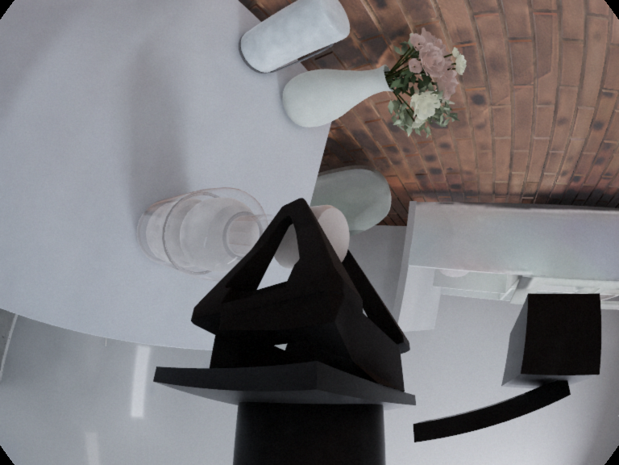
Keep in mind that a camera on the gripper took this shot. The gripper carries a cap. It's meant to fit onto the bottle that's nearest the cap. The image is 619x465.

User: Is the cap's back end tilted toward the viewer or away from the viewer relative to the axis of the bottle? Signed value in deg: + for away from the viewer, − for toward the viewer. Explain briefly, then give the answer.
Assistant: If it were straight, the cap would be seen about 48° from end-on
It's seen about 47° from end-on
Its back end leans 48 - 47 = 1° toward the viewer, so its leading end points away from the viewer
So: -1

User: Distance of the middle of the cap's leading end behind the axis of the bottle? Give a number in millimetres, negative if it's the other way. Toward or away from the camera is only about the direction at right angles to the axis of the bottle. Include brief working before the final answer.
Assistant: Leading end at (293, 239), bottle at (267, 237)
Gap along the axis ≈ 27.4 mm
Pushed straight on, it lands at (263, 237)
Its miss has a component of 4.0 px toward the viewer
Scale that way ≈ 1.08 px/mm
Offset = 4.0 / 1.08 = 3.7 mm
So: -3.7

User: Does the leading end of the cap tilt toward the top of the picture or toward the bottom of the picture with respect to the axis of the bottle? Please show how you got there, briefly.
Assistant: Leading end at (293, 239)
20 mm back along its center line: (319, 238)
If it were straight, that would be at (320, 240)
The difference has a component of 2.2 px toward the top of the picture
At about 1.8 px/mm, that's 2.2 / 1.8 = 1.2 mm
Its back end leans asin(1.2 / 20) = 3° that way, so its leading end points toward the bottom of the picture
So: down

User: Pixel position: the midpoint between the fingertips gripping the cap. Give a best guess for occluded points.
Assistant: (313, 224)

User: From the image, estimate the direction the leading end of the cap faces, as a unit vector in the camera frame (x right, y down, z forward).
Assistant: [-0.77, 0.03, 0.64]
